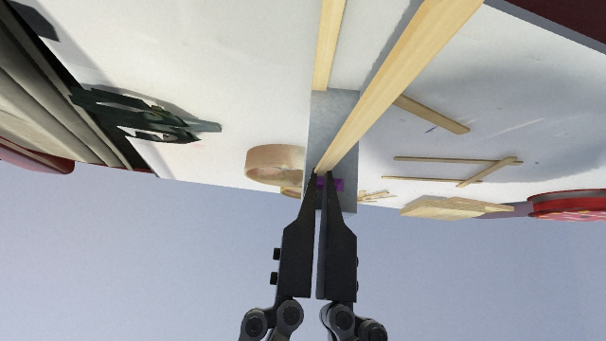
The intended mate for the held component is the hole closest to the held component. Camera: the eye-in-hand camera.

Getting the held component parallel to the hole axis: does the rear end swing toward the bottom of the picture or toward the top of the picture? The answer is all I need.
up
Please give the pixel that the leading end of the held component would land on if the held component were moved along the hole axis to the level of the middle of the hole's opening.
(318, 176)
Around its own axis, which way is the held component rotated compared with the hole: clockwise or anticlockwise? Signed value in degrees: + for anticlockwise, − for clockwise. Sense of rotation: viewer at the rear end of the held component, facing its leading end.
20
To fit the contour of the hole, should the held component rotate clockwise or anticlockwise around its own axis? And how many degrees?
clockwise, 20°
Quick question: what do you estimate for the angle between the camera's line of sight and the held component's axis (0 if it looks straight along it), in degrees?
15°
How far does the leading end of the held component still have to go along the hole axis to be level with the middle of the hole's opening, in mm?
Hard to tell when looking along the axis: roughly 0 to 16 mm. A side view would settle it.
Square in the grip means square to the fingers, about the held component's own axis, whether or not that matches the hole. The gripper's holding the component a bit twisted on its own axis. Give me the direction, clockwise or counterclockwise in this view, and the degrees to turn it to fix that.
Clockwise, 21°
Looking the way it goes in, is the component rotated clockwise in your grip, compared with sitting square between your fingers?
No
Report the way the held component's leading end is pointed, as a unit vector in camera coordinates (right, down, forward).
[-0.11, 0.22, 0.97]
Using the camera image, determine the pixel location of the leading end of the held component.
(319, 174)
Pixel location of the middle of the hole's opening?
(329, 183)
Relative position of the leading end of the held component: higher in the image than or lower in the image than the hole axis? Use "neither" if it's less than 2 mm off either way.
higher
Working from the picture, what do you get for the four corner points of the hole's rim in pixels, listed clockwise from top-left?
(317, 177), (342, 179), (341, 190), (316, 188)
